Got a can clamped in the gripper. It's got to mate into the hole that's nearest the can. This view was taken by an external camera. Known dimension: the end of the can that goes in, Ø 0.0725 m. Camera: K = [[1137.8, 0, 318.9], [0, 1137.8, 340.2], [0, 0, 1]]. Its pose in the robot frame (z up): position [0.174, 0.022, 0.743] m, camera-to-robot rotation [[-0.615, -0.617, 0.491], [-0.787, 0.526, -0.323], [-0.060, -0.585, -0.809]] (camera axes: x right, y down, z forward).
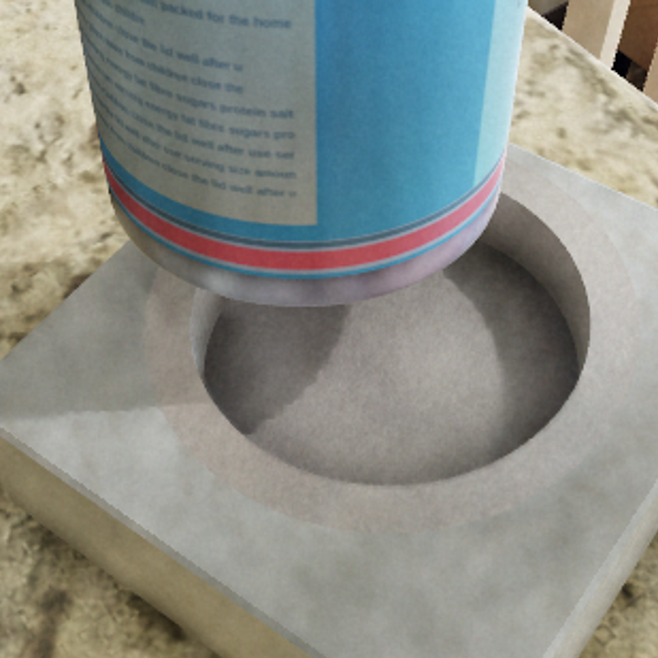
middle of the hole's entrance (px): (388, 309)
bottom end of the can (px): (304, 176)
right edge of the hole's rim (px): (587, 297)
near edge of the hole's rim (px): (403, 485)
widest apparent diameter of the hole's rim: 400 px
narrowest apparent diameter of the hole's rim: 318 px
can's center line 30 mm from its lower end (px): (302, 34)
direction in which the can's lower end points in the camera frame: [0.01, 0.69, 0.73]
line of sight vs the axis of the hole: 37.4 degrees
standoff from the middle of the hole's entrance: 15 mm
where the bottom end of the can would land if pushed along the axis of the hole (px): (310, 229)
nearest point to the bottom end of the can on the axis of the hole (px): (387, 257)
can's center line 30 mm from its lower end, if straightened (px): (292, 48)
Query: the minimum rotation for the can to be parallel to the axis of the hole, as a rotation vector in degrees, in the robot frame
[-7, -4, 0]
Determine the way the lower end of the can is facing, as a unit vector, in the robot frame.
[-0.07, 0.12, -0.99]
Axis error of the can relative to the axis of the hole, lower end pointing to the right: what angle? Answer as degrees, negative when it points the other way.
-3.3
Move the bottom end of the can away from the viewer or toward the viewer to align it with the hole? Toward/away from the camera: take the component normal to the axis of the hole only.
toward
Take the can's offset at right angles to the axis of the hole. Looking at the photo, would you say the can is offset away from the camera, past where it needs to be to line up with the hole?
Yes
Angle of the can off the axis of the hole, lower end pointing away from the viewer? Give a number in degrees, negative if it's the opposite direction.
-7.3
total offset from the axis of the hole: 25 mm
